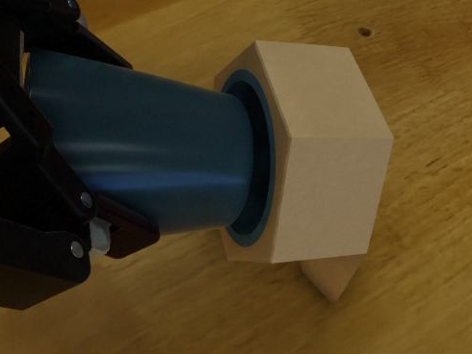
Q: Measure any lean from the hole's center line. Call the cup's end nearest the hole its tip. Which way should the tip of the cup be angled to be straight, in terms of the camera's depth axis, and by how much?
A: Toward the camera, 3.1°

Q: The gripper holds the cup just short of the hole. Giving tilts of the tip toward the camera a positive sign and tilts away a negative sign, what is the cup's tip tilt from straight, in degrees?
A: -3.1°

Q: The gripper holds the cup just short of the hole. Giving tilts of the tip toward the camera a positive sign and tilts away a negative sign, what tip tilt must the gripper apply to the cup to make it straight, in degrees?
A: +3.1°

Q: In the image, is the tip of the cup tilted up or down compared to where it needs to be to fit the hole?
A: down

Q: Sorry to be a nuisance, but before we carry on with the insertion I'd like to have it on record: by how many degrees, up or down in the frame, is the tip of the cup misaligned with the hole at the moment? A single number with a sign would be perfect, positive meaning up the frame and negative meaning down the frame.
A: -5.1°

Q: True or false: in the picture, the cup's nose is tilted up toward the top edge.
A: False

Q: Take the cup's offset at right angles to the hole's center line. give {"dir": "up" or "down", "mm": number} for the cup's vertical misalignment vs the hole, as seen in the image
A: {"dir": "down", "mm": 1}

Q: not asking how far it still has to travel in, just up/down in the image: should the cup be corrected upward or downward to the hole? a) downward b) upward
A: b
